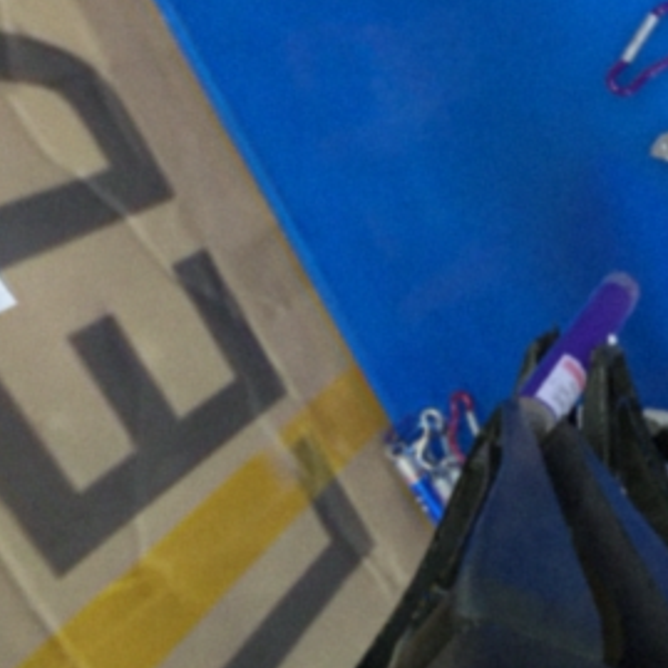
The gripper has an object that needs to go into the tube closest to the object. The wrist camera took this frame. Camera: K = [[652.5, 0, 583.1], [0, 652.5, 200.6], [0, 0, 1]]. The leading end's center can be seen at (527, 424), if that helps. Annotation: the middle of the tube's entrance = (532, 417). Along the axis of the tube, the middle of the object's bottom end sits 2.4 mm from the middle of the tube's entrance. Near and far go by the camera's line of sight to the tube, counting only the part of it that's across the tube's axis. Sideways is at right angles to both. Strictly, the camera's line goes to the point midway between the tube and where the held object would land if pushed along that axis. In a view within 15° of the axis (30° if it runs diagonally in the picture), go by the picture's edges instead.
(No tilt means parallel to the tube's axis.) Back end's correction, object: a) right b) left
b
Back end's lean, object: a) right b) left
a
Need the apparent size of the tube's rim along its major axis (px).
46 px
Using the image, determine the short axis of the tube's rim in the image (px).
31 px
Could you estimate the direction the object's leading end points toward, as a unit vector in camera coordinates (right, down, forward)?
[-0.05, -0.44, 0.90]
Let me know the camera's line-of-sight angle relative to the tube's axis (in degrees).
50°
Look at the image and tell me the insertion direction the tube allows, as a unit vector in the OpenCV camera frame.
[0.38, -0.39, 0.84]
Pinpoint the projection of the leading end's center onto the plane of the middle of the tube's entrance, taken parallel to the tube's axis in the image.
(532, 417)
